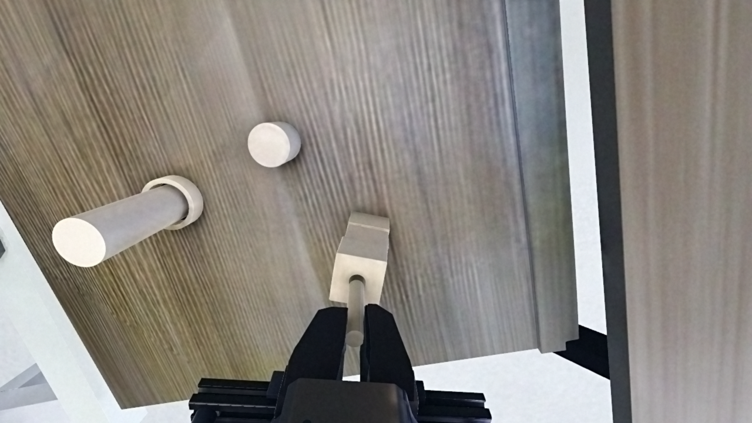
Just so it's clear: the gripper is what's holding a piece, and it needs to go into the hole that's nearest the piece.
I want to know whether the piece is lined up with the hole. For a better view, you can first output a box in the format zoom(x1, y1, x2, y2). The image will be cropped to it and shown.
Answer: zoom(310, 230, 410, 330)
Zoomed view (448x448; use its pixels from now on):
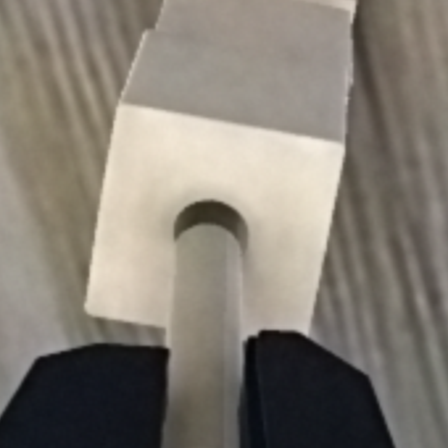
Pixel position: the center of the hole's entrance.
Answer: (211, 234)
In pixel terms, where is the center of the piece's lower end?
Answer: (206, 253)
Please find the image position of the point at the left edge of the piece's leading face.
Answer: (172, 248)
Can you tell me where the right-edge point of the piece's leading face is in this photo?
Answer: (240, 257)
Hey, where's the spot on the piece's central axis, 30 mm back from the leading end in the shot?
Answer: (202, 389)
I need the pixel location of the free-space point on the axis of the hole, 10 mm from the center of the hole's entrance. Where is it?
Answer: (204, 275)
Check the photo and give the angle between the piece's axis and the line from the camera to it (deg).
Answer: 28°
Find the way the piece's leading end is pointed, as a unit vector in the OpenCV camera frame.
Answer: [-0.04, -0.27, 0.96]
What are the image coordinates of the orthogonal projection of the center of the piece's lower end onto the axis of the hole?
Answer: (210, 239)
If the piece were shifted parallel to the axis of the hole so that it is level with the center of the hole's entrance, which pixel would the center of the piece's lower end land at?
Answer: (207, 248)
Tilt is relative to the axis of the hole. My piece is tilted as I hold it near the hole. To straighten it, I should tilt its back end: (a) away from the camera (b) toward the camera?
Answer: a
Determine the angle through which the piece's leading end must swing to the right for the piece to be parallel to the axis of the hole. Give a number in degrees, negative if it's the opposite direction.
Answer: 4
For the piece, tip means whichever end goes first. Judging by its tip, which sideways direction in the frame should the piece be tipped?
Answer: Right
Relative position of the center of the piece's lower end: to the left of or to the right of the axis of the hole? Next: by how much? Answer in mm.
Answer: Left, 0.2 mm
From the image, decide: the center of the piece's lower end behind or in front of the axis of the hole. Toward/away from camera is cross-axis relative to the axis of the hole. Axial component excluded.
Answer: Behind
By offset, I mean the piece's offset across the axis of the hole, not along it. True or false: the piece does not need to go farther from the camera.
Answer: True
